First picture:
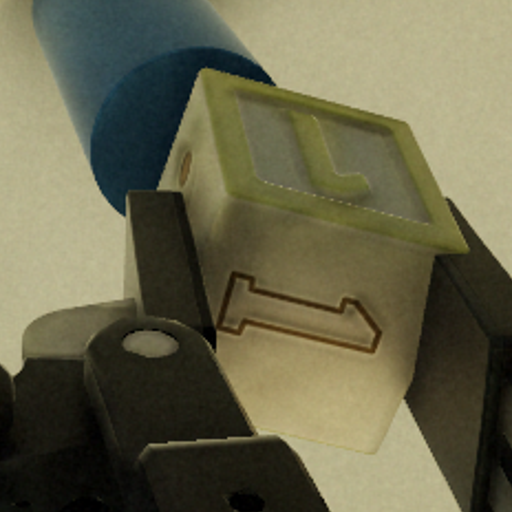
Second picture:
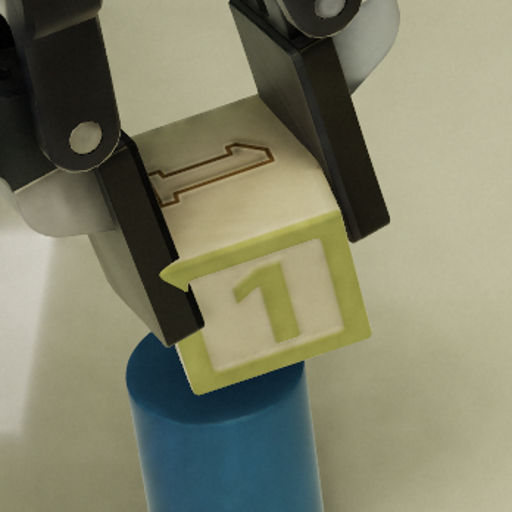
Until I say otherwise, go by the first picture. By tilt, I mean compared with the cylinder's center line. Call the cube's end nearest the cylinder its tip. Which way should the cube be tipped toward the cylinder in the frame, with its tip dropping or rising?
dropping

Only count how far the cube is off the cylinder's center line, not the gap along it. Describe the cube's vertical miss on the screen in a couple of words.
Too far down

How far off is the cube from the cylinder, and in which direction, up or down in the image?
2.4 mm down

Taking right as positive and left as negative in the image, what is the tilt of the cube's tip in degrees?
8°

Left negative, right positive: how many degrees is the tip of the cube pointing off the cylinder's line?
8°

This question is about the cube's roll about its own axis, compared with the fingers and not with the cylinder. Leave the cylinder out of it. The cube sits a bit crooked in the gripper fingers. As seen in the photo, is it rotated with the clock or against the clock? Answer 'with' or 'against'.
with

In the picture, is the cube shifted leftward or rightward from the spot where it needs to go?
It's shifted rightward.

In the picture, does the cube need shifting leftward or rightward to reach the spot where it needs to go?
It needs shifting leftward.
